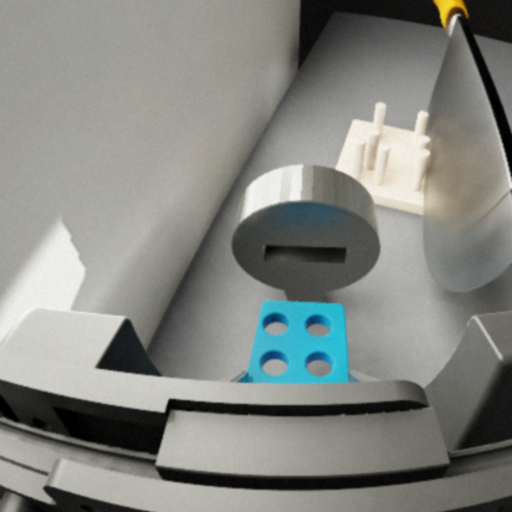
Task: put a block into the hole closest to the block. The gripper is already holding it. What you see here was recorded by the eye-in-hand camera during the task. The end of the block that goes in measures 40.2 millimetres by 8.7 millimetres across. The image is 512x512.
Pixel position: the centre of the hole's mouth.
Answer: (305, 254)
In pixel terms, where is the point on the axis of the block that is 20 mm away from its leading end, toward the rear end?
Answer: (301, 341)
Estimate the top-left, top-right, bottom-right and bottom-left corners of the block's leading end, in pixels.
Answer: (263, 299), (342, 301), (340, 312), (264, 309)
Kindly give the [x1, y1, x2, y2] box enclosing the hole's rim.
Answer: [261, 245, 349, 263]
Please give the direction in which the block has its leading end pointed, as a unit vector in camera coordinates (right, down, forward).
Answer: [0.06, -0.64, 0.77]
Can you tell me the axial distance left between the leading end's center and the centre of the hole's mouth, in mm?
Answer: 29.5
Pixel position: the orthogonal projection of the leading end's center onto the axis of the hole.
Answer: (303, 303)
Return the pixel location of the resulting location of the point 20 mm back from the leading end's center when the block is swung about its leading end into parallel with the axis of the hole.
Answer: (300, 343)
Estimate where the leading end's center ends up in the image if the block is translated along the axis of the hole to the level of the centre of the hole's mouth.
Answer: (304, 257)
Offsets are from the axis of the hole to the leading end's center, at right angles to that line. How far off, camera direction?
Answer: 2.7 mm too far from the camera.
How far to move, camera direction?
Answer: 2.7 mm toward the camera.
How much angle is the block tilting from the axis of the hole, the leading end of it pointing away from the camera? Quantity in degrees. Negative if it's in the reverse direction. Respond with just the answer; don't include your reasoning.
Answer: 5.2
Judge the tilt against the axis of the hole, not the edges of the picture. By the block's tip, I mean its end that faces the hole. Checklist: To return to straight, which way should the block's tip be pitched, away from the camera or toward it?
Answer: The tip should be pitched 5.2° toward the camera.
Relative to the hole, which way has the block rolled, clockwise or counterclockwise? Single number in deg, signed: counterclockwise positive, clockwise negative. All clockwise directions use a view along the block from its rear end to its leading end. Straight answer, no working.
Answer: -0.2
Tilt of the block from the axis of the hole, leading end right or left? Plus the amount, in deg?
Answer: 0.4 degrees left
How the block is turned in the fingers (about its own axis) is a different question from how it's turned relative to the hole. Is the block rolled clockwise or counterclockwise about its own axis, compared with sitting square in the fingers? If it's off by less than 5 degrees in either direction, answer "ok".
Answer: ok
